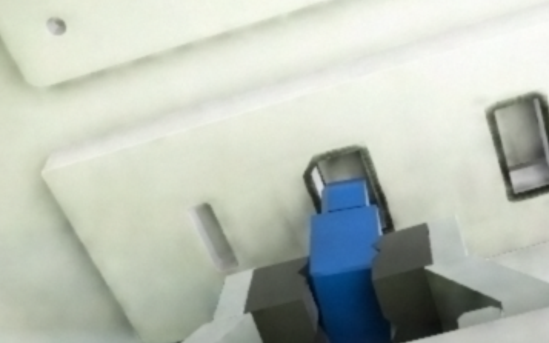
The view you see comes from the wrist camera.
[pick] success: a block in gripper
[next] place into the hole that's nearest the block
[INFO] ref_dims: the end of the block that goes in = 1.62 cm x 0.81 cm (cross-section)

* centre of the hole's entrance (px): [348, 197]
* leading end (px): [349, 216]
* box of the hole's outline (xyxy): [311, 151, 385, 239]
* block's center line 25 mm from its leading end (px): [354, 305]
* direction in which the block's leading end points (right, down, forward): [-0.05, -0.53, 0.85]
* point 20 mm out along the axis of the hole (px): [352, 259]
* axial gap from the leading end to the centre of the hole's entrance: 13.5 mm
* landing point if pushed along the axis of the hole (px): [346, 177]
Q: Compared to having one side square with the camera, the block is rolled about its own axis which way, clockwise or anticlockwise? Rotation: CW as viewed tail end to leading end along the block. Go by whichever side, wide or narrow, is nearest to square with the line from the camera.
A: anticlockwise
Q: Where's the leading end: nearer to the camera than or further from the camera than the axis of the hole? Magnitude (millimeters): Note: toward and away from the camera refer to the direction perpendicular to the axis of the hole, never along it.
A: nearer, 4.8 mm
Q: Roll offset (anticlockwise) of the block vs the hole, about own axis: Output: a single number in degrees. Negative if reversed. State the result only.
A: -7
